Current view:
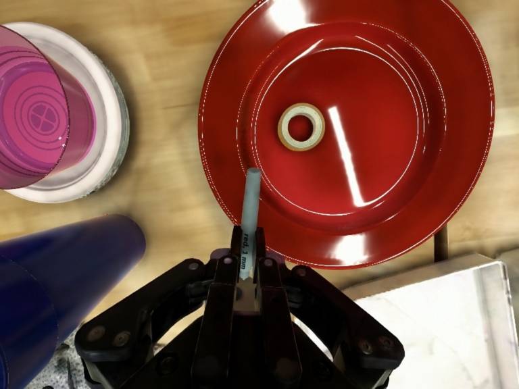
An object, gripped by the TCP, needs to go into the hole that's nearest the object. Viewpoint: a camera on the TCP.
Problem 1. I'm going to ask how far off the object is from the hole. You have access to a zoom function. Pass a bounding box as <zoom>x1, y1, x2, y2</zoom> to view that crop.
<zoom>180, 220, 280, 320</zoom>
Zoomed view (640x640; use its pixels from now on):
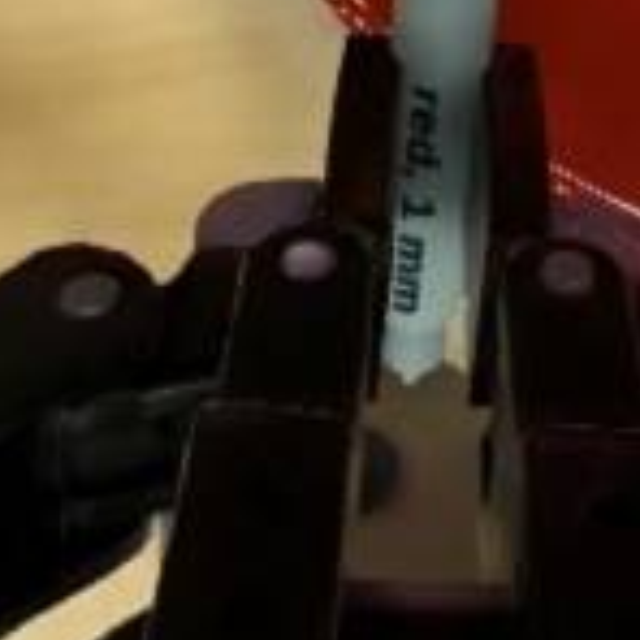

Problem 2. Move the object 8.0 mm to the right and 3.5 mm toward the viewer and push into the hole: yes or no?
No. That move goes the wrong way. Tilt the object's back end 4.5° away from the viewer, pivoting on its leading end. Move the object 8.0 mm to the left and 3.5 mm toward the viewer. Then push it straight in.
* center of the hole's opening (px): (343,469)
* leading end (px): (408,380)
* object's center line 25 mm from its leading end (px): (421,248)
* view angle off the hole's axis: 40.1°
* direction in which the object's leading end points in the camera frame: [-0.10, 0.85, 0.51]
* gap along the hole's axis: 13.2 mm
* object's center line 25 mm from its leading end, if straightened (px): (419,236)
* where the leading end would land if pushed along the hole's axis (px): (403,450)
